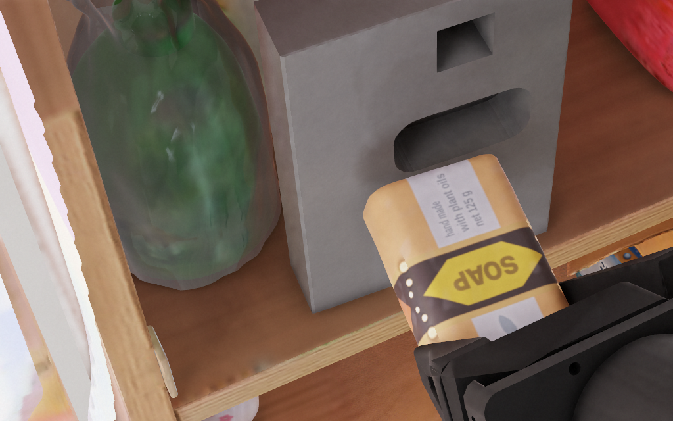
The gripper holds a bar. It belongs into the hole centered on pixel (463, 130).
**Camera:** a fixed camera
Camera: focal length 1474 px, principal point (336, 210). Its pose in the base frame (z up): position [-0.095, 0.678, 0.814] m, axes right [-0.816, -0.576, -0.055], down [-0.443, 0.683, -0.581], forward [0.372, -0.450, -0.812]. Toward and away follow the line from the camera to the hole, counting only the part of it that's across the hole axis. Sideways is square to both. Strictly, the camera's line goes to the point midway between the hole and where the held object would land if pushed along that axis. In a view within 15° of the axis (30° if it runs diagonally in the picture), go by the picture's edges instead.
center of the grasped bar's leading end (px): (426, 179)
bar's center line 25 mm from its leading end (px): (453, 238)
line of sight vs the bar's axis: 71 deg
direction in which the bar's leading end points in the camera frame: [-0.38, -0.87, 0.32]
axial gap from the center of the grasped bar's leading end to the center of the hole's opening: 14 mm
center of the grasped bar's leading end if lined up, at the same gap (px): (478, 157)
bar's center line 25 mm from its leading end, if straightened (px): (453, 230)
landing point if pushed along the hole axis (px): (412, 152)
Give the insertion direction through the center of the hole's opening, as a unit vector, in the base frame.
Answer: [0.83, -0.56, 0.00]
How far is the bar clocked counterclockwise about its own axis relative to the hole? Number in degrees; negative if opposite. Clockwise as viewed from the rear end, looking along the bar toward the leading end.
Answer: -6
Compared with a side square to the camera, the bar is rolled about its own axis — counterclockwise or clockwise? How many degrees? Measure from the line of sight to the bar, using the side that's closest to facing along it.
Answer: 20 deg clockwise
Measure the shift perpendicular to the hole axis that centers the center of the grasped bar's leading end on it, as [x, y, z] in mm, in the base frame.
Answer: [-11.7, -17.4, 2.9]
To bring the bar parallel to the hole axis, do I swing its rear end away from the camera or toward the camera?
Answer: toward
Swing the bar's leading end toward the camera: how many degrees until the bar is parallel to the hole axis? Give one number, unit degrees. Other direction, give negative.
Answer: -15
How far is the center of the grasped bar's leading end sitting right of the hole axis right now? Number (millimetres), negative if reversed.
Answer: -21
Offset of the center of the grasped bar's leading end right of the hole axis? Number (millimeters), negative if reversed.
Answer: -21
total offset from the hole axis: 21 mm
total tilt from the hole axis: 15 deg
